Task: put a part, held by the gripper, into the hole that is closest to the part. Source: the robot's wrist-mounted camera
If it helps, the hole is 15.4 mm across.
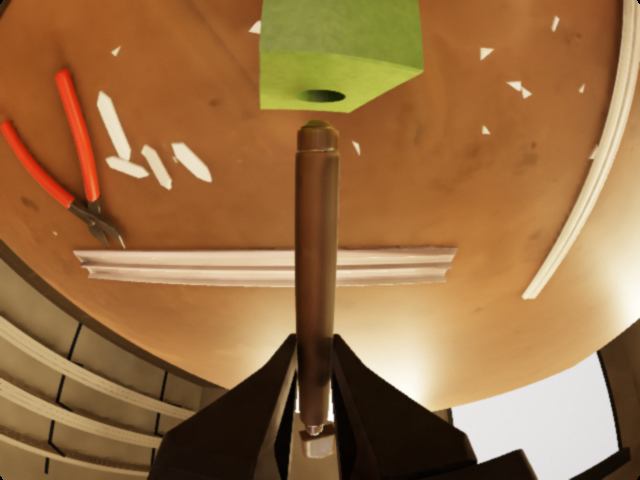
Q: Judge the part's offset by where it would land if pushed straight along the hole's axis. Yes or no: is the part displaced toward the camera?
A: No
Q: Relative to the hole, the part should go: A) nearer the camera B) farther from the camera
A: A
